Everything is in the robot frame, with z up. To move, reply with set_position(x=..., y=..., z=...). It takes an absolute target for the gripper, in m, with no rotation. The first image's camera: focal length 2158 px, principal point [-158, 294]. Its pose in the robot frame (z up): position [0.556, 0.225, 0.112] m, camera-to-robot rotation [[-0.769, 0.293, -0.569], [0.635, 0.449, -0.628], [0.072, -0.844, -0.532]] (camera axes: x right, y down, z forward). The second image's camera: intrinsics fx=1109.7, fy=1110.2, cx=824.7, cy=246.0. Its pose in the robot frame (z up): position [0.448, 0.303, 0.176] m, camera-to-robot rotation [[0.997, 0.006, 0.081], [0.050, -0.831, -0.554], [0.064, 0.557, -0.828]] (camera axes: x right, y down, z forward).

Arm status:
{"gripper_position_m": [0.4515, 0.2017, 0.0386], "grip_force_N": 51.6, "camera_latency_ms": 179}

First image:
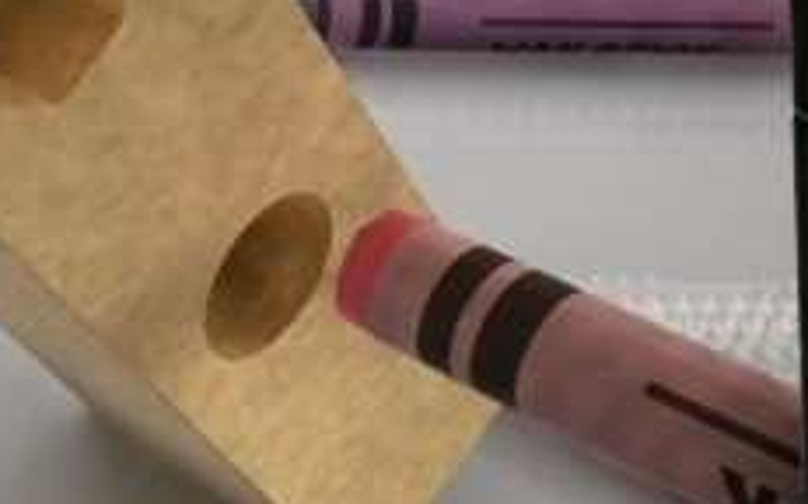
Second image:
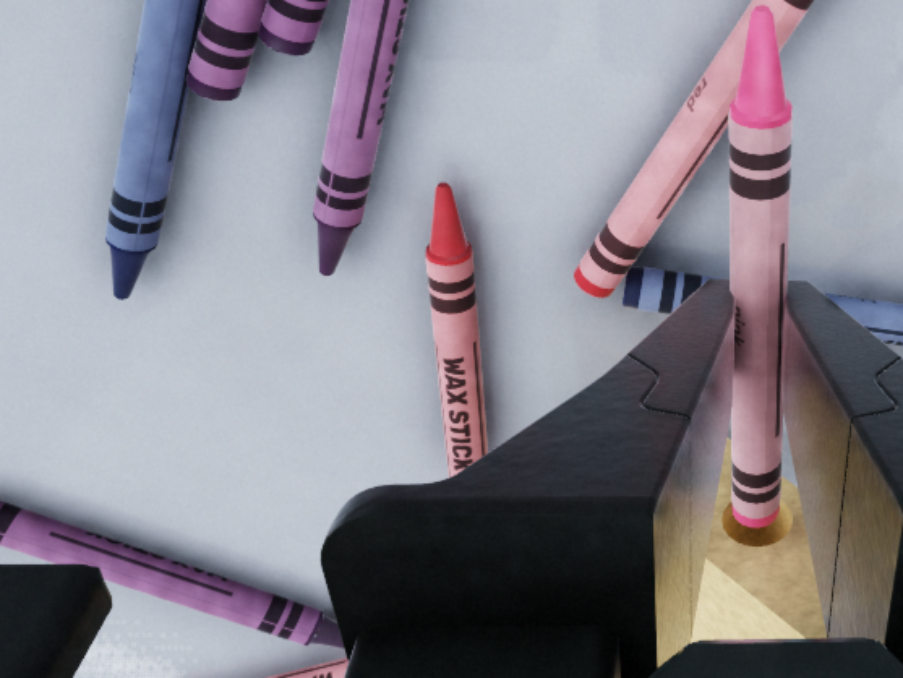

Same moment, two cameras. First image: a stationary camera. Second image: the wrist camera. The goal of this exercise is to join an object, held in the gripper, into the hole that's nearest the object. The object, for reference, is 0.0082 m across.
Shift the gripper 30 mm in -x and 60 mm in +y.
set_position(x=0.4215, y=0.2617, z=0.0386)
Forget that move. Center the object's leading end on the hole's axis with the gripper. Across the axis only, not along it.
set_position(x=0.4519, y=0.2017, z=0.0340)
